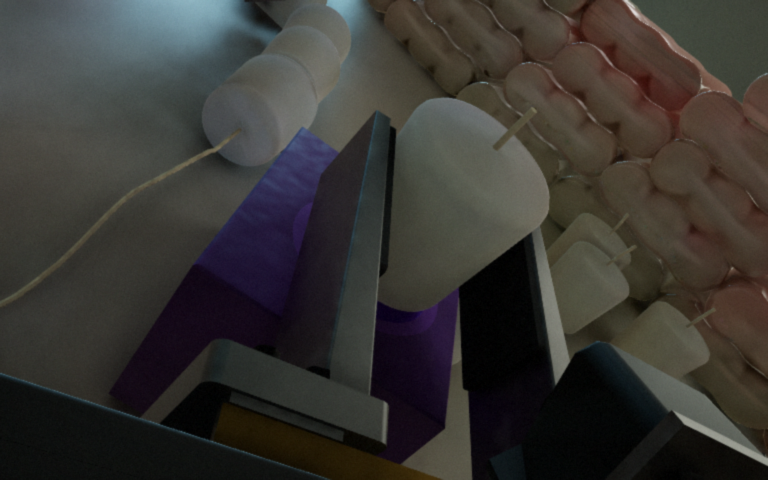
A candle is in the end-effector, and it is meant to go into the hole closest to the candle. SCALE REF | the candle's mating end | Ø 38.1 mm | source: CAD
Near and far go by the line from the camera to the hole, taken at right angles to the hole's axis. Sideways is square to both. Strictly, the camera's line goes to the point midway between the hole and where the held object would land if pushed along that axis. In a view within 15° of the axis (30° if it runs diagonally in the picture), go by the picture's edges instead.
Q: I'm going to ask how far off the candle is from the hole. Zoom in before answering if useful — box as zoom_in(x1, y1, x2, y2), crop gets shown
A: zoom_in(210, 0, 640, 430)
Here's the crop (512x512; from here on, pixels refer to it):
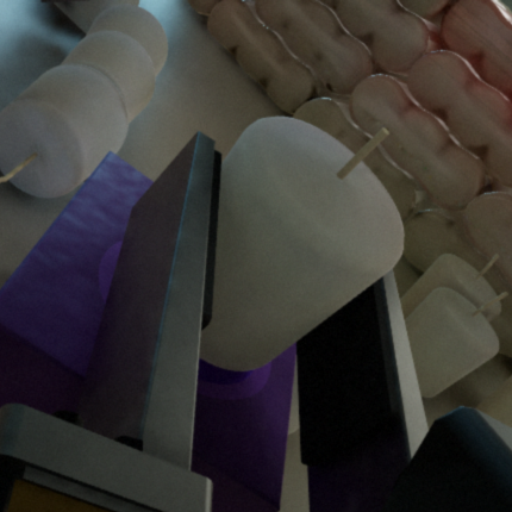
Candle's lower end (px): (213, 309)
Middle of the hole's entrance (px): (189, 313)
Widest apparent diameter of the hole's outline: 172 px
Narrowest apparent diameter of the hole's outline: 94 px
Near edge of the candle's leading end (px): (179, 348)
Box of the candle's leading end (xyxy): [147, 250, 274, 374]
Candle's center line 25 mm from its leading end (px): (278, 240)
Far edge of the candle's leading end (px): (242, 276)
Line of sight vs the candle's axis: 50.9°
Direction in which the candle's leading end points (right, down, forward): [-0.53, 0.58, 0.62]
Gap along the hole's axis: 4 mm
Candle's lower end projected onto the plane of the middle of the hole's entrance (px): (203, 320)

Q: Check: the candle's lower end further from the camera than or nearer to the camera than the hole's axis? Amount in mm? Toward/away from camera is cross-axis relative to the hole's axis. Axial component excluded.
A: 2 mm further

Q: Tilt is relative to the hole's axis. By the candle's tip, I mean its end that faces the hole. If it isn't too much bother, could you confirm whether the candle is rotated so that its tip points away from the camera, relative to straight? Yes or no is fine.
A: Yes

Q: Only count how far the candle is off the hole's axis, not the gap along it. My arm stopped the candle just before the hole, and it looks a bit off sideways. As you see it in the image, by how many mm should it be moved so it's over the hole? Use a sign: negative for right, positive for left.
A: +3 mm

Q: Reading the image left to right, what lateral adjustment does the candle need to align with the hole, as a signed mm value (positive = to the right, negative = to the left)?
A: -3 mm
